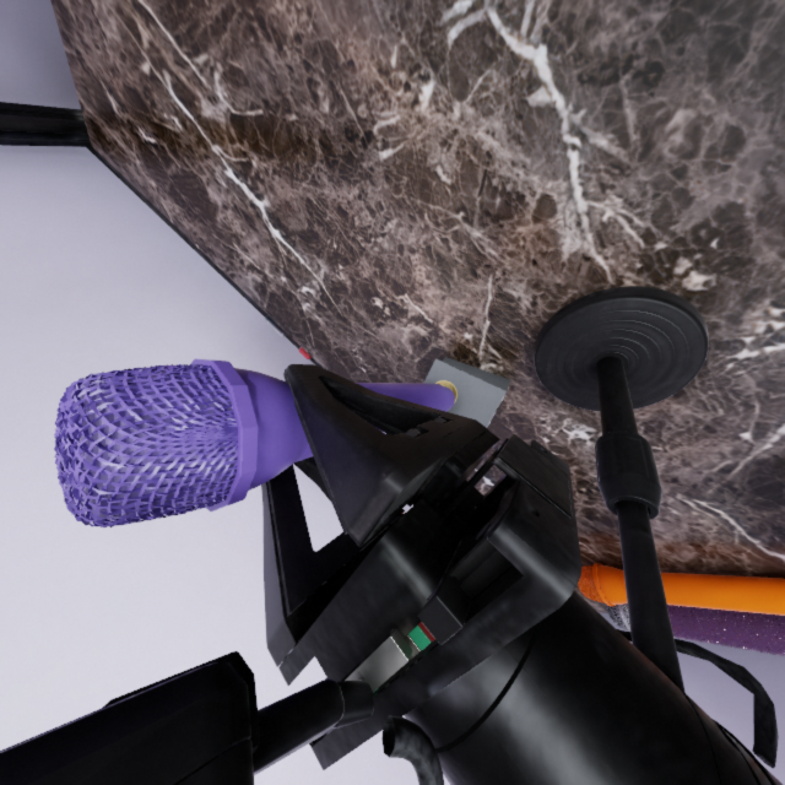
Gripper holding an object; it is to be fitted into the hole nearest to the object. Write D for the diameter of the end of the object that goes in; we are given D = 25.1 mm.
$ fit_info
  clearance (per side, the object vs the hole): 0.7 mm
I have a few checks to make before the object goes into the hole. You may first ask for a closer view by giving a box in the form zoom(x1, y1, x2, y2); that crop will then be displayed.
zoom(360, 330, 490, 460)
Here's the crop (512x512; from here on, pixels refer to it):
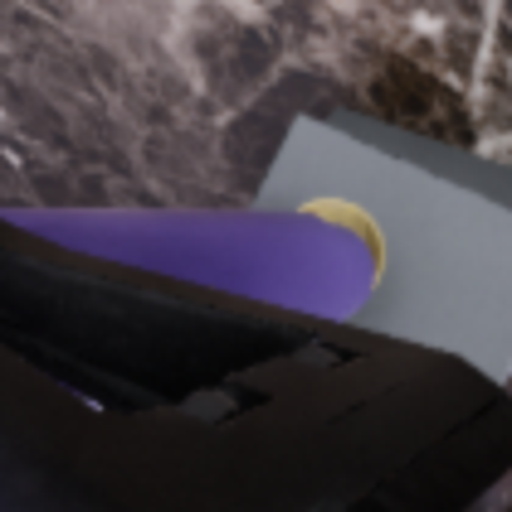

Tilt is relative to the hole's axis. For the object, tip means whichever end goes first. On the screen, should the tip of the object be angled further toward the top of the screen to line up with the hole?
No

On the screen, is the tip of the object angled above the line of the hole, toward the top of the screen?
Yes
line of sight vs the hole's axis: 13°
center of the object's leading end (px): (328, 271)

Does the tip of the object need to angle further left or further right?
Further left
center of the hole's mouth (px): (327, 255)
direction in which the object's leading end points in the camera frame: [0.55, -0.04, 0.83]
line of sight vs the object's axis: 23°
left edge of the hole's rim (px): (276, 256)
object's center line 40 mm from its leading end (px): (256, 282)

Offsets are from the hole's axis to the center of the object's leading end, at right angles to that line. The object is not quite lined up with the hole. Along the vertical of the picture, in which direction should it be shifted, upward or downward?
Upward

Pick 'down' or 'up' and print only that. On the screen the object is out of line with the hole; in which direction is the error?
down
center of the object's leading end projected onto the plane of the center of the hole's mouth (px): (334, 272)
